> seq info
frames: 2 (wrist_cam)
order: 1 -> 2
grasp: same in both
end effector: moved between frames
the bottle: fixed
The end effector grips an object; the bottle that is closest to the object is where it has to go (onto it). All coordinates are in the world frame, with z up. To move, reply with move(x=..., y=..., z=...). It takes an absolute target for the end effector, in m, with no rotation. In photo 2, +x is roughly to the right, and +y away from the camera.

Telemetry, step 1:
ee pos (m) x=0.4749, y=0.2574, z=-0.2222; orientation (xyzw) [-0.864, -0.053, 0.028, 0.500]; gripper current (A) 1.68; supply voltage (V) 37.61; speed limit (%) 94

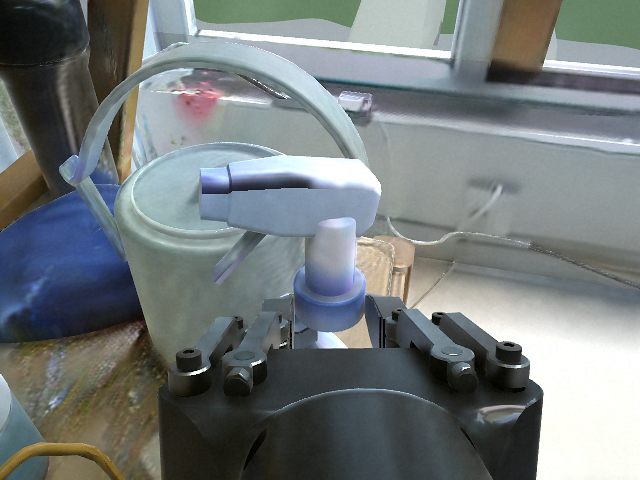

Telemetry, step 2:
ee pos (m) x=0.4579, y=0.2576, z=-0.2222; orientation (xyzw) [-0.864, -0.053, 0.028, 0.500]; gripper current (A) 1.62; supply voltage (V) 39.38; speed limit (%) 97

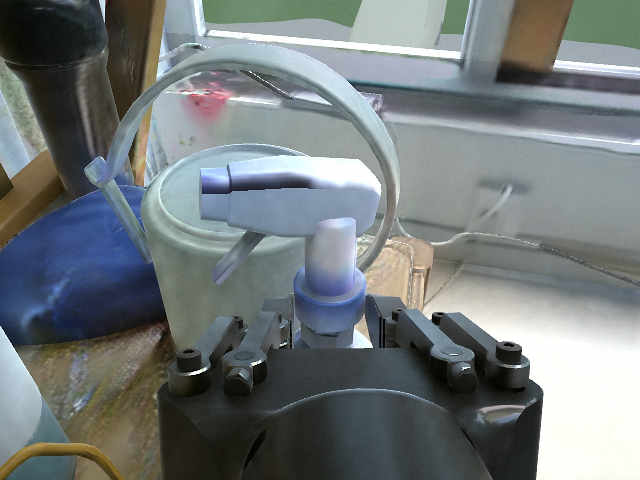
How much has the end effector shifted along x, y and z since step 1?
x=-0.0170, y=0.0002, z=0.0000
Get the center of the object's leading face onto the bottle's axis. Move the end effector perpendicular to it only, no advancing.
move(x=0.4575, y=0.2611, z=-0.2222)
